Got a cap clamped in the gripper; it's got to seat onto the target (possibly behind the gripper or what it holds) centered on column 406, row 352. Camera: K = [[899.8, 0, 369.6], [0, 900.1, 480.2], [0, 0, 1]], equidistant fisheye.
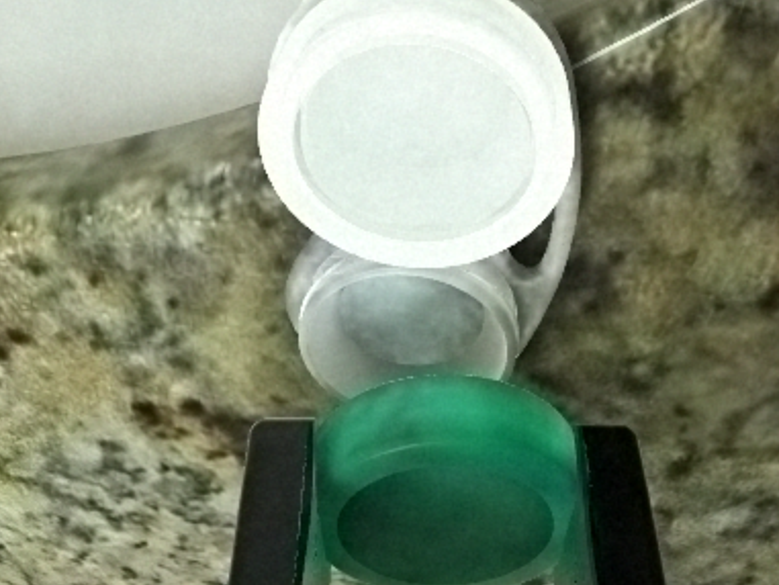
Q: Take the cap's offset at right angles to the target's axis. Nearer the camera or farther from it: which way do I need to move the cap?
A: Nearer the camera.
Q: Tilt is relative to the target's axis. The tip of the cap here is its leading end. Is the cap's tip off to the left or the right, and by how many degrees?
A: The left, 5°
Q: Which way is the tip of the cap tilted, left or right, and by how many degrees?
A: Left, 5 degrees
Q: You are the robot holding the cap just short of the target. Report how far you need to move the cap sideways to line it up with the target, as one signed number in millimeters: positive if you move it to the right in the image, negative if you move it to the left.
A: -5.7 mm
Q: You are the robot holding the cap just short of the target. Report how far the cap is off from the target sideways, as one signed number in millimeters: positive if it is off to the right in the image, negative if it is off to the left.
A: +5.7 mm
